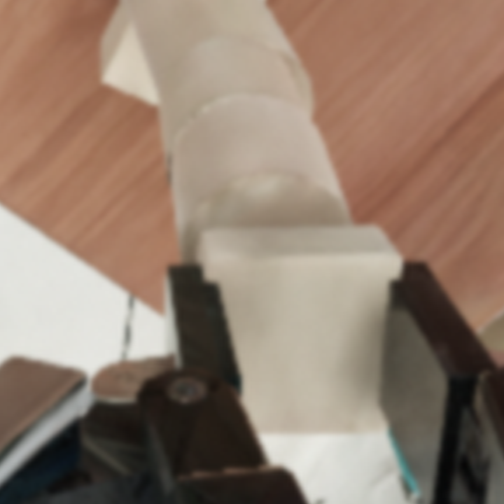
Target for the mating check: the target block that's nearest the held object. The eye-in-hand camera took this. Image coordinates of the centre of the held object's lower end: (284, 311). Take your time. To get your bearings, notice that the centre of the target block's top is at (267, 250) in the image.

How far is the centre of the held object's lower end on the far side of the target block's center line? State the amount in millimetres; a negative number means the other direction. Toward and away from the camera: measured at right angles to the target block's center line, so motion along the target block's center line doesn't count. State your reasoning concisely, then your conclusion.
Leading end at (284, 311), target block at (267, 250)
Gap along the axis ≈ 4.6 mm
Pushed straight on, it lands at (280, 295)
Its miss has a component of 47.1 px further from the camera
Scale that way ≈ 4.99 px/mm
Offset = 47.1 / 4.99 = 9.4 mm
So: +9.4

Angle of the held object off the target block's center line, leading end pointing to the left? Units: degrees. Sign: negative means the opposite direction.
+3

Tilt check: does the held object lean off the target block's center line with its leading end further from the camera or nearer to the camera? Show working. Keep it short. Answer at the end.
If it were straight, the held object would be seen about 36° from end-on
It's seen about 24° from end-on
Its rear end leans 36 - 24 = 12° nearer to the camera, so its leading end points further from the camera
So: Further
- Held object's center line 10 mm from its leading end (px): (294, 336)
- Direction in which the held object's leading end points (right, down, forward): [-0.01, -0.32, 0.95]
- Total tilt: 13°
